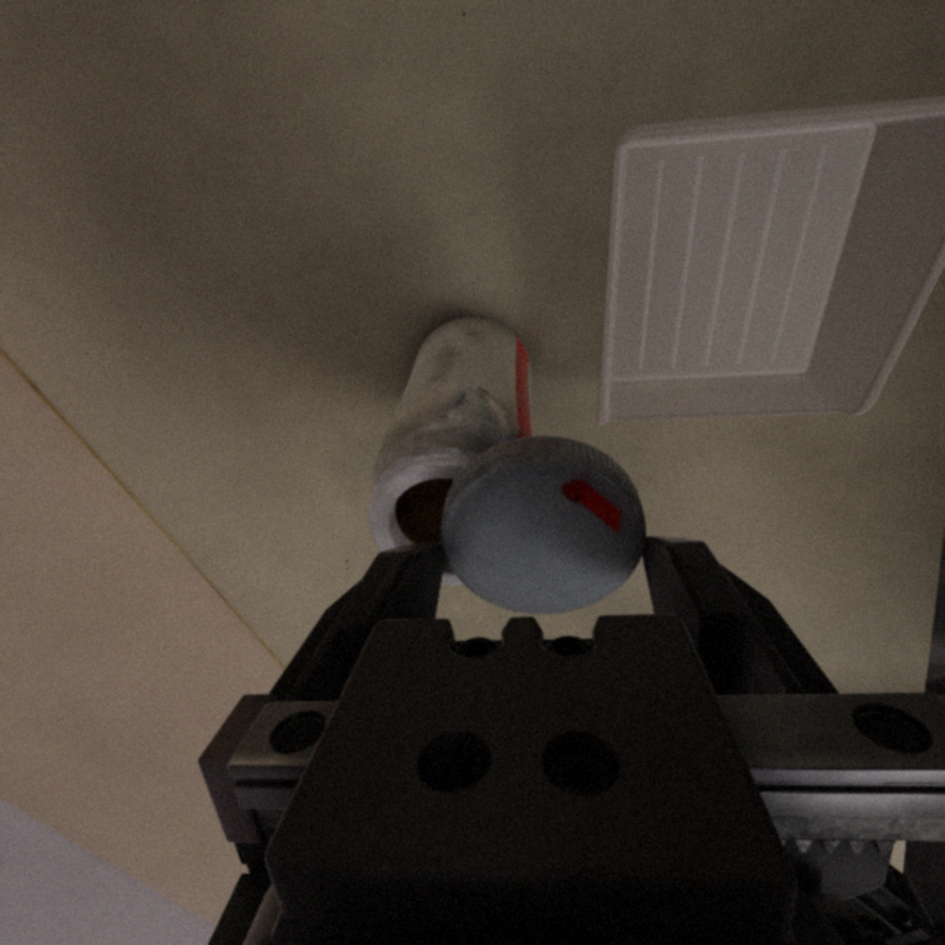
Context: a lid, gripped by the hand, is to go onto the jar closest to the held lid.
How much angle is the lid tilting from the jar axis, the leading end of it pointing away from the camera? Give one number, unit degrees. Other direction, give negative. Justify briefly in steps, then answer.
If it were straight, the lid would be seen about 39° from end-on
It's seen about 36° from end-on
Its back end leans 39 - 36 = 3° closer to the camera, so its leading end points farther from the camera
Answer: 3
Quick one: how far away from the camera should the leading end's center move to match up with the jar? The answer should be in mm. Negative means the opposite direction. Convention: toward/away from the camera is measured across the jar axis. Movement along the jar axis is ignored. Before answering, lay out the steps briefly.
Leading end at [540, 521], jar at [446, 530]
Gap along the axis ≈ 3.5 mm
Pushed straight on, it lands at [540, 513]
Its miss has a component of 23.3 px closer to the camera
Scale that way ≈ 2.86 px/mm
Offset = 23.3 / 2.86 = 8.1 mm
Answer: 8.1
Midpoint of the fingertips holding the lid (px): [542, 540]
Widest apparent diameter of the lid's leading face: 197 px
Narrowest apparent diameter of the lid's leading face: 158 px
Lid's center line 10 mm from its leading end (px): [541, 546]
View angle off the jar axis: 41 degrees
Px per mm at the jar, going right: 3.6
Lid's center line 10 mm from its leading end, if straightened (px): [542, 547]
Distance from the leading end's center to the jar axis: 26.4 mm
